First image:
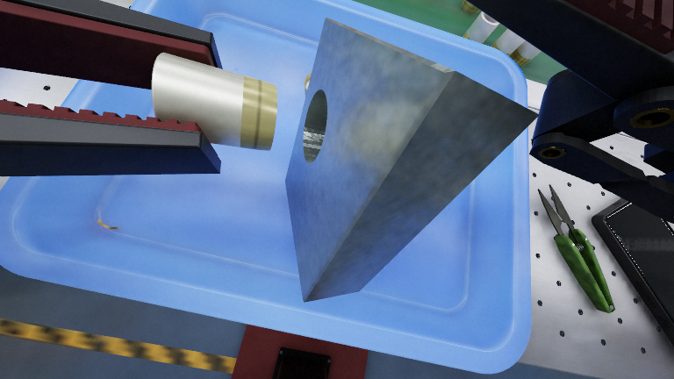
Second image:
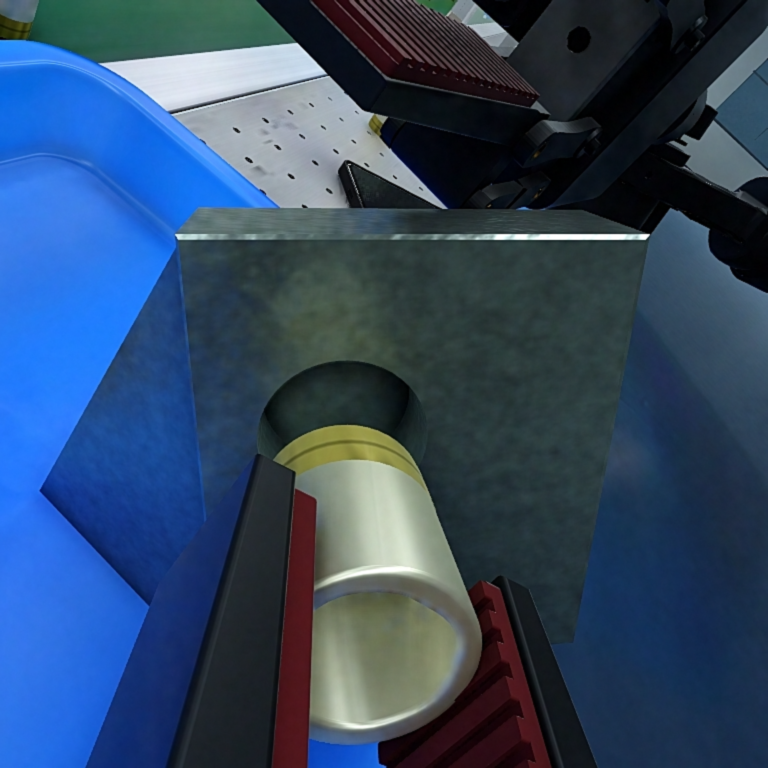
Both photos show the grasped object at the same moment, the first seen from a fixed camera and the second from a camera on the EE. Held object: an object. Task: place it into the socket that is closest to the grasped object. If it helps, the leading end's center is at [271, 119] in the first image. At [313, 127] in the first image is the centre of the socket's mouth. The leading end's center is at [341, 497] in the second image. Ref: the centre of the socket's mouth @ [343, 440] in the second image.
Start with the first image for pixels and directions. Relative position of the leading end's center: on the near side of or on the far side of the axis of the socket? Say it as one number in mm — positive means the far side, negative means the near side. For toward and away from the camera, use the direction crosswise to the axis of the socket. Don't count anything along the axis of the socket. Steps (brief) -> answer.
The first image: leading end at [271, 119], socket at [313, 127]
The second image: leading end at [341, 497], socket at [343, 440]
Let g be the gap along the axis, d the offset away from the first image's camera, and s the offset downward in the first image
s ≈ 0.0 mm
In the first image it looks 15.4 mm out along the axis: 0.96 g + 0.29 d = 15.4
In the second image it looks -1.6 mm across the axis (right is positive): -0.96 d + 0.28 s = -1.6
Solving: g = 15.5 mm, d = 1.7 mm
Final answer: 1.7
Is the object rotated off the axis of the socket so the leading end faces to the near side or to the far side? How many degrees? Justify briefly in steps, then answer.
If it were straight, the object would be seen about 84° from end-on
It's seen about 83° from end-on
Its back end leans 84 - 83 = 1° to the near side, so its leading end points to the far side
Final answer: Far side, 1°
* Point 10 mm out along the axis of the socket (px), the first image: [287, 122]
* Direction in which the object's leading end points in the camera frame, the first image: [0.89, 0.05, 0.45]
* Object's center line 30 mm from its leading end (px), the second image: [369, 664]
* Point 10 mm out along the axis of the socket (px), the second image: [348, 471]
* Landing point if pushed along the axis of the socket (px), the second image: [334, 444]
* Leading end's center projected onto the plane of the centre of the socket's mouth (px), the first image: [312, 127]
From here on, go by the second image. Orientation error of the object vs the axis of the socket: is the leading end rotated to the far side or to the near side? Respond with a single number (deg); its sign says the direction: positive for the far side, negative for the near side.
0
